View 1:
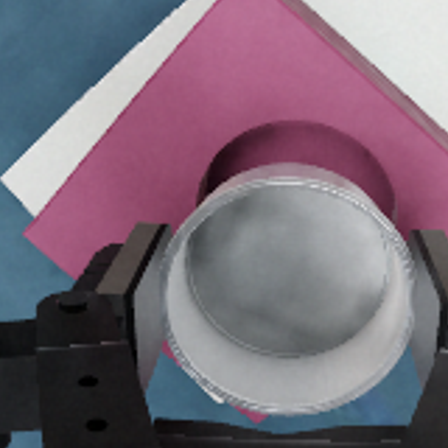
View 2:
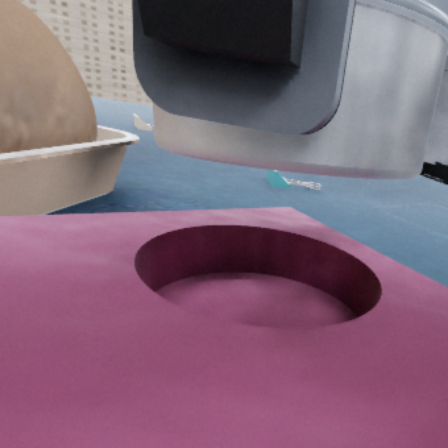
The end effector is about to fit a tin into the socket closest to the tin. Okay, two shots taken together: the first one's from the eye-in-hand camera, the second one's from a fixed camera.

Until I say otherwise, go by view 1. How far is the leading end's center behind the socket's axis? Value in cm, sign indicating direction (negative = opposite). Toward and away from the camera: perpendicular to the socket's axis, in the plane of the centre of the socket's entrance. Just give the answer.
0.25
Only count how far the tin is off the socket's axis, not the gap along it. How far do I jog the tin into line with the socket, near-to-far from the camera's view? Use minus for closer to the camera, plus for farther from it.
-2.5 mm
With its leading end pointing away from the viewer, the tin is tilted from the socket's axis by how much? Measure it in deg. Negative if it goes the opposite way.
5
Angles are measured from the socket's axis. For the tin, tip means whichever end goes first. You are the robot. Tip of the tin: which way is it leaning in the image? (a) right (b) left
b
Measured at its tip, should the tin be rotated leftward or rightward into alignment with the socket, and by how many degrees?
Rightward, 3°
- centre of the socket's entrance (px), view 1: (295, 217)
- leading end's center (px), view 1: (288, 265)
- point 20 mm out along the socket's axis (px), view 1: (288, 252)
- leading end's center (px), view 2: (293, 161)
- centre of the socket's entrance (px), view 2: (265, 265)
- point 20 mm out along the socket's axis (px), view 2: (278, 166)
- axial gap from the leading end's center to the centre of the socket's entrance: 2.15 cm
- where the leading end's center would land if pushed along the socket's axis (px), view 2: (277, 267)
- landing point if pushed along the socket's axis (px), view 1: (295, 227)
